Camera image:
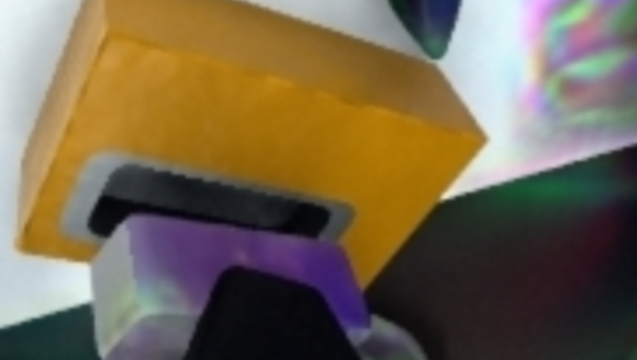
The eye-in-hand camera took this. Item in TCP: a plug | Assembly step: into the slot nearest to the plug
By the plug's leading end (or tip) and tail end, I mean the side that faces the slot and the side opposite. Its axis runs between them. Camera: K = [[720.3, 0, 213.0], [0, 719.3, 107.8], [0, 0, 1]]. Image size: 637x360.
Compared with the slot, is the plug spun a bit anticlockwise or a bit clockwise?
clockwise

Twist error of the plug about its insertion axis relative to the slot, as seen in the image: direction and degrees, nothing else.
clockwise 4°

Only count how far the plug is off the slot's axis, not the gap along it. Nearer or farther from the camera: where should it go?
farther

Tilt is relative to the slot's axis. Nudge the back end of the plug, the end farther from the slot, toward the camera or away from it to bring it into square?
Toward the camera

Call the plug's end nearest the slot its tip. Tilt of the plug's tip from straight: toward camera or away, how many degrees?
Toward, 9°
